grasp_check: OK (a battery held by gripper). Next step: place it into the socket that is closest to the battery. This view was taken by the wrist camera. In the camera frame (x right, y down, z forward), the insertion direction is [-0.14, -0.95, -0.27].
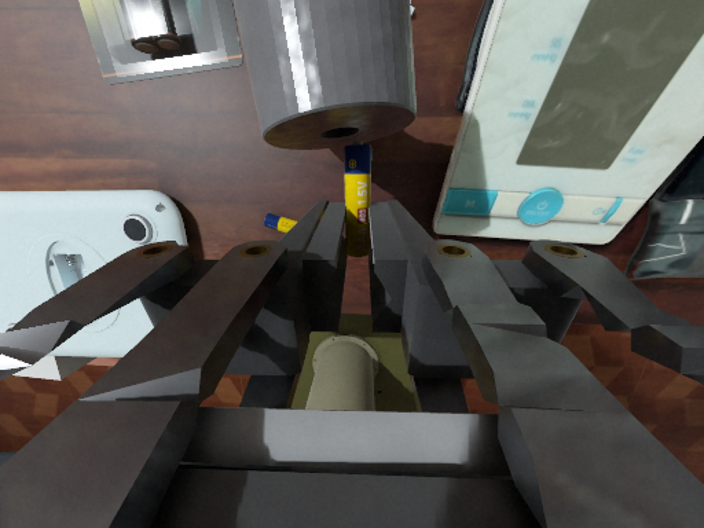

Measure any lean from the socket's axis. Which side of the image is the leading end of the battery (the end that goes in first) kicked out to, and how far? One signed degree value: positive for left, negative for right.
-7°
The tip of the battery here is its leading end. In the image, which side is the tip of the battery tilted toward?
Right
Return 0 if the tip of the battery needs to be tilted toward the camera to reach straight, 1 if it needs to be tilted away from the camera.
1
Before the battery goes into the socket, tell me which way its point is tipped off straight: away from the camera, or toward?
Toward
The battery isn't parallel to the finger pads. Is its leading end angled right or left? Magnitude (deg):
0°
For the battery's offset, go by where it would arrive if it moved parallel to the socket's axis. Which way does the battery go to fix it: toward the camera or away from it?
Toward the camera, 3.4 mm.
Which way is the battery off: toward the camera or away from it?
Away from the camera, 3.4 mm.
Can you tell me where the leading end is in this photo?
(357, 141)
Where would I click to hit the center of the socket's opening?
(339, 133)
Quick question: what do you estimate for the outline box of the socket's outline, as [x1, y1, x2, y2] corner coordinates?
[320, 127, 359, 138]
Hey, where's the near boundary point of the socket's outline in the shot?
(338, 128)
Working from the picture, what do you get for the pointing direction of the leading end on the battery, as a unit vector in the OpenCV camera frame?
[-0.01, -0.93, -0.38]
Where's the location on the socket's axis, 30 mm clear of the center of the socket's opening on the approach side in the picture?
(351, 218)
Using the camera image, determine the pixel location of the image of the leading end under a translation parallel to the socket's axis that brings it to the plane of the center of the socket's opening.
(356, 132)
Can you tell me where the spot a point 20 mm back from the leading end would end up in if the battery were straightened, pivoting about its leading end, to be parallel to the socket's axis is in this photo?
(364, 196)
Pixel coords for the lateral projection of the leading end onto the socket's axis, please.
(341, 141)
